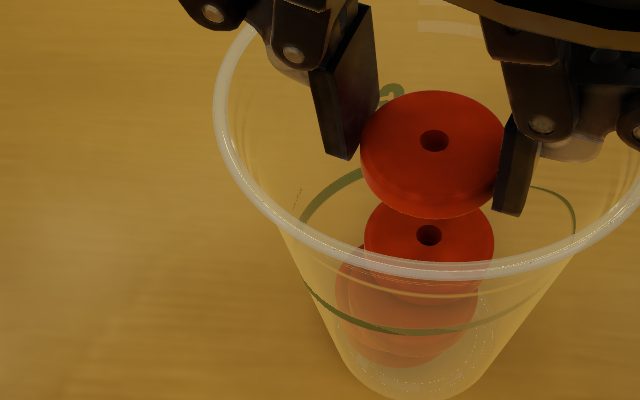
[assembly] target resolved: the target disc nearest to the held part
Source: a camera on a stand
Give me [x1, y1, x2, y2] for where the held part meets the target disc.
[280, 70, 610, 400]
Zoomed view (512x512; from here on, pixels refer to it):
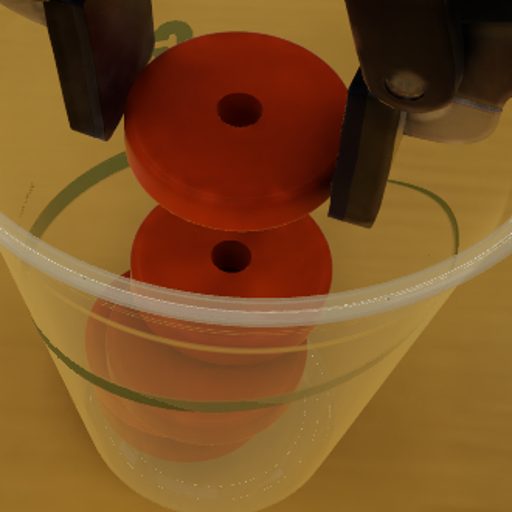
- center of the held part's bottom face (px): [236, 144]
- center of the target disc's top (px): [231, 255]
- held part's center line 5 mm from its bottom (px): [238, 125]
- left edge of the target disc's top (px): [131, 244]
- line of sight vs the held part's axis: 40°
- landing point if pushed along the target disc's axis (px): [226, 241]
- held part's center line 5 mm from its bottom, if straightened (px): [238, 125]
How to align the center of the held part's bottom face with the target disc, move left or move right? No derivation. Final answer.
right
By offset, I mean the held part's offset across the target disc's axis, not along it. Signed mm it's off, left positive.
1.1 mm
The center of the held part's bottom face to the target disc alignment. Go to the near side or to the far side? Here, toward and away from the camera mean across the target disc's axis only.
near side
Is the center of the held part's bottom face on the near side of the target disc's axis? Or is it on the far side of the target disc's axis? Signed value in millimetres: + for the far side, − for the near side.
3.1
